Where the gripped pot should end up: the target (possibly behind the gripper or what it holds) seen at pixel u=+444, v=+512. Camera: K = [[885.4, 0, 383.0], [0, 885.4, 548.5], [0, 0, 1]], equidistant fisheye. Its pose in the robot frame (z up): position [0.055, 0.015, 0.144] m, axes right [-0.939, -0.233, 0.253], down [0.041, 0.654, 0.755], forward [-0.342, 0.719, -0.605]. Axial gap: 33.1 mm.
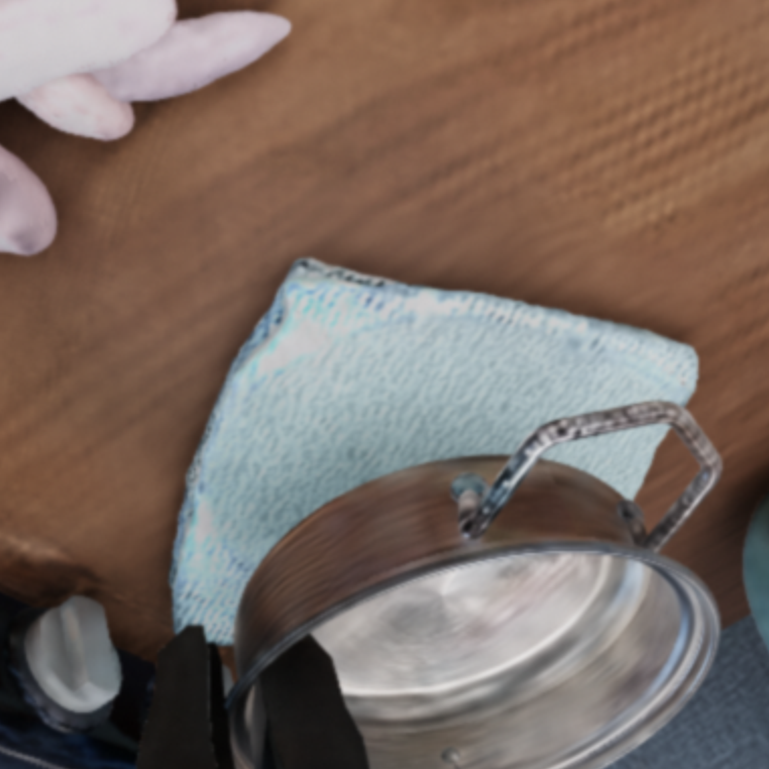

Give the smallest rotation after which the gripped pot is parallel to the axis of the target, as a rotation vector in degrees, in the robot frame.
[-1, -4, 0]

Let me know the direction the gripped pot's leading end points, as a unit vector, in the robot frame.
[-0.07, 0.01, -1.00]

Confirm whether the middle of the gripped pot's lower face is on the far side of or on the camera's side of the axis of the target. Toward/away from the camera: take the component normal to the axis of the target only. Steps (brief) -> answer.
Leading end at (441, 592), target at (444, 512)
Gap along the axis ≈ 33.1 mm
Pushed straight on, it lands at (400, 483)
Its miss has a component of 43.1 px towards the camera
Scale that way ≈ 2.59 px/mm
Offset = 43.1 / 2.59 = 16.6 mm
Answer: camera's side

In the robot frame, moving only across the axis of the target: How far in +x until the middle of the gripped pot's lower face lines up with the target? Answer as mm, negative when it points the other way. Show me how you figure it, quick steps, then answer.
Move right ≈ 7.4 mm, along [-0.87, -0.50, 0.00]
Move away from the camera ≈ 16.6 mm, along [-0.50, 0.87, 0.00]
x: 7.4 × -0.87 + 16.6 × -0.5 = -14.7 mm
Answer: -14.7

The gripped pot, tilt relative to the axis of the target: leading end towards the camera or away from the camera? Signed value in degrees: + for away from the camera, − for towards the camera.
2

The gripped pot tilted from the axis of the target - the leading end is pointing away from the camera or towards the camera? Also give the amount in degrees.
2° away
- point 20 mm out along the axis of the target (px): (469, 573)
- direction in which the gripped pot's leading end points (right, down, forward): [-0.19, -0.75, 0.63]
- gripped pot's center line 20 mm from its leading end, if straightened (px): (469, 669)
